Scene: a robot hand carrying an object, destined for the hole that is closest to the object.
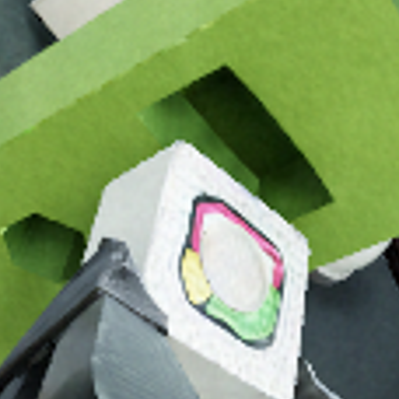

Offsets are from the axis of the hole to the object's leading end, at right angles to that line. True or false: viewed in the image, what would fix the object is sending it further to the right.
True

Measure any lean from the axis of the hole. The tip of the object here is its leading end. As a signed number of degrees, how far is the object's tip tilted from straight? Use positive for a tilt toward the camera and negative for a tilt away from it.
+8°

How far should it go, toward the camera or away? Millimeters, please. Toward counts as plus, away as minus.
+3.0 mm

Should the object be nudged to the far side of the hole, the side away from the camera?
No

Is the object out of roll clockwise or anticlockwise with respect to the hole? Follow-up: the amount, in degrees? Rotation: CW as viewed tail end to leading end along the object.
7 degrees anticlockwise

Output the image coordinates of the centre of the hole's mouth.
[238, 158]

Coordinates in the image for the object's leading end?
[210, 209]

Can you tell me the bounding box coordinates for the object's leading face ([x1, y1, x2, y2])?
[109, 135, 309, 272]

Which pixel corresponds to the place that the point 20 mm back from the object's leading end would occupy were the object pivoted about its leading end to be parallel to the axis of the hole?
[194, 285]

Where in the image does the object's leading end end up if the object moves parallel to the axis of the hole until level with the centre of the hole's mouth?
[220, 165]

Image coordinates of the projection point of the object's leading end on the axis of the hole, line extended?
[230, 202]
